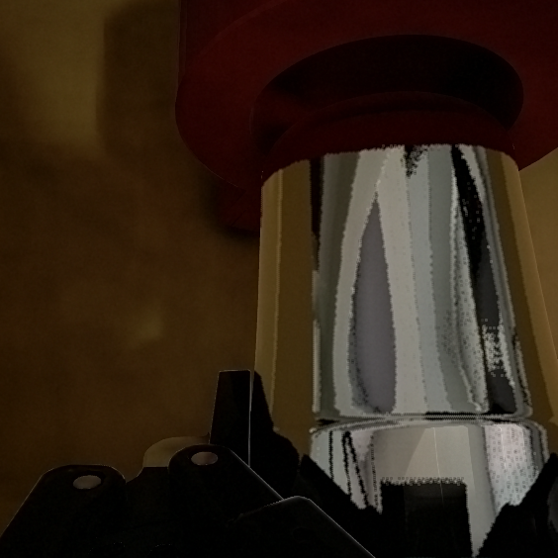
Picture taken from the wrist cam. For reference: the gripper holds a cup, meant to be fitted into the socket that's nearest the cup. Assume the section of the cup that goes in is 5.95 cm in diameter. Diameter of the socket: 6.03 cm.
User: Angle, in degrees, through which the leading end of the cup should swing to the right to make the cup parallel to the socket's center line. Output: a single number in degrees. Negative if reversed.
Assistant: 1

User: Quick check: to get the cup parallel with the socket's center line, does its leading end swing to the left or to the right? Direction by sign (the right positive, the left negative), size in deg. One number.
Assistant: 1

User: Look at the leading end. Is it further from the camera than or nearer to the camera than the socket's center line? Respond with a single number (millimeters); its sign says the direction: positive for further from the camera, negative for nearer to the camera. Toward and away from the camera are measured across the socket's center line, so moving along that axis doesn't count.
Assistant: 10

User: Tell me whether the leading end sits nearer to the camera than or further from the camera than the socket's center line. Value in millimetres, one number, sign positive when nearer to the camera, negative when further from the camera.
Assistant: -10
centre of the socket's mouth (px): [381, 122]
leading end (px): [382, 151]
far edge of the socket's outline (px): [385, 182]
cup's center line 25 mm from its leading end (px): [389, 248]
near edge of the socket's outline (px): [376, 37]
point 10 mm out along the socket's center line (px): [384, 161]
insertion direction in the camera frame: [0.00, -0.95, 0.31]
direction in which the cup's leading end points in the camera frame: [-0.01, -0.95, 0.31]
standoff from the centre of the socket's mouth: 2 mm
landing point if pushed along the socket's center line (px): [381, 145]
